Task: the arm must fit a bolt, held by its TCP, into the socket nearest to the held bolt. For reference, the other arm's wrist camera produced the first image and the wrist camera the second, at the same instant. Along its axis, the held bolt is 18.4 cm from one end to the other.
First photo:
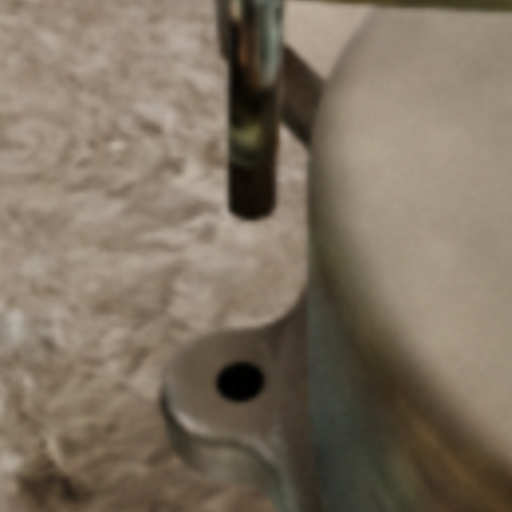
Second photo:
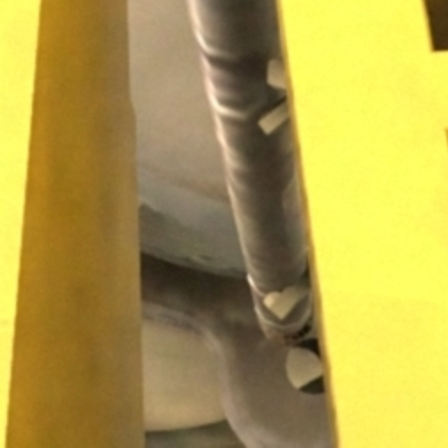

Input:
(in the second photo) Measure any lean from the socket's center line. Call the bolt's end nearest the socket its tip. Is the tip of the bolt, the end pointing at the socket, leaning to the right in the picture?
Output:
Yes
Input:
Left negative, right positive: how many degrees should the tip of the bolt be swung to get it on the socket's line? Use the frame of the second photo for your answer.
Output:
-11°
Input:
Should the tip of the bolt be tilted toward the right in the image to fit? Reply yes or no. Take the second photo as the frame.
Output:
no
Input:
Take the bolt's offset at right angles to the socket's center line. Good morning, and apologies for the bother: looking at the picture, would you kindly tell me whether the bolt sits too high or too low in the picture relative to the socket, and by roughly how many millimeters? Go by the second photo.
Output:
Too high, by 2.1 mm
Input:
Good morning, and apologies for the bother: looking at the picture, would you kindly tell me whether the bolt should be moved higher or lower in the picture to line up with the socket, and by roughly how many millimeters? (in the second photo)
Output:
Lower, by 2.1 mm
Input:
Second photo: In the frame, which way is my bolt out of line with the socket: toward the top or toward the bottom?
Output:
top
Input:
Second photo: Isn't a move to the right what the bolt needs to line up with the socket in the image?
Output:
Yes
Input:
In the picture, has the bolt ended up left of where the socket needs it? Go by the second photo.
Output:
Yes
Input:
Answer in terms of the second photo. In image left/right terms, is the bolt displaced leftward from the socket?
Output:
Yes
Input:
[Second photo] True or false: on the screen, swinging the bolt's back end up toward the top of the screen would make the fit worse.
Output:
True
